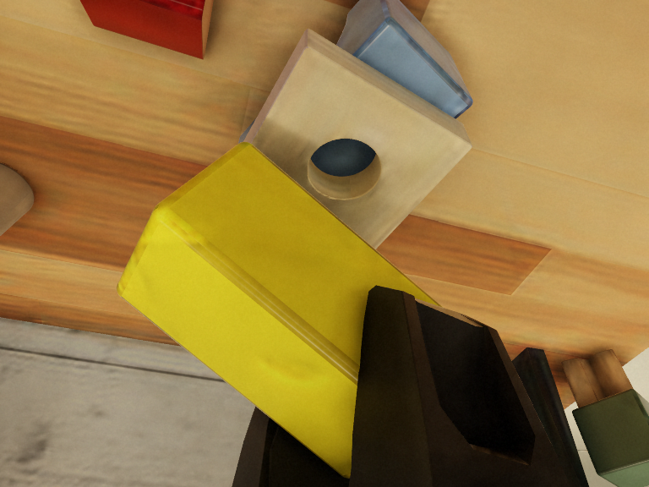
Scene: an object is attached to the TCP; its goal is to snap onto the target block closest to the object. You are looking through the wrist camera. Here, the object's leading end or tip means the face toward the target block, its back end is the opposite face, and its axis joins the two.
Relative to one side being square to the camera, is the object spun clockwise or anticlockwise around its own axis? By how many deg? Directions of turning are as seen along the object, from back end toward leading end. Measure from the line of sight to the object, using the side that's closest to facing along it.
9° clockwise

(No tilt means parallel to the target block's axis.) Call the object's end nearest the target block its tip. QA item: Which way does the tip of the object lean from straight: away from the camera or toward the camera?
The tip leans 9° away from the camera.

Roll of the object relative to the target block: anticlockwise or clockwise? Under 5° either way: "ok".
ok

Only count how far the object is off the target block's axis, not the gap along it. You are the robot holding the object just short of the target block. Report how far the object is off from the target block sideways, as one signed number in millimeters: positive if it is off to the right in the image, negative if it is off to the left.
-4.8 mm

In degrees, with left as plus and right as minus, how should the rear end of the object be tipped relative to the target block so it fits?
-23°

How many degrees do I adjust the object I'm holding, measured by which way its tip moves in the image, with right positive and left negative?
-23°

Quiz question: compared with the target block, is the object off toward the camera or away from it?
Away from it

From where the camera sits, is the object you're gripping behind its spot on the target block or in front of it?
Behind
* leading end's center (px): (325, 268)
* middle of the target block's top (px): (342, 171)
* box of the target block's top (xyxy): [218, 43, 476, 260]
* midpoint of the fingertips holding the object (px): (361, 347)
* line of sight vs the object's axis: 44°
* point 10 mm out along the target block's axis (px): (344, 198)
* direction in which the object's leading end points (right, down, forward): [0.39, -0.54, 0.75]
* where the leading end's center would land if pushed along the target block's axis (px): (324, 210)
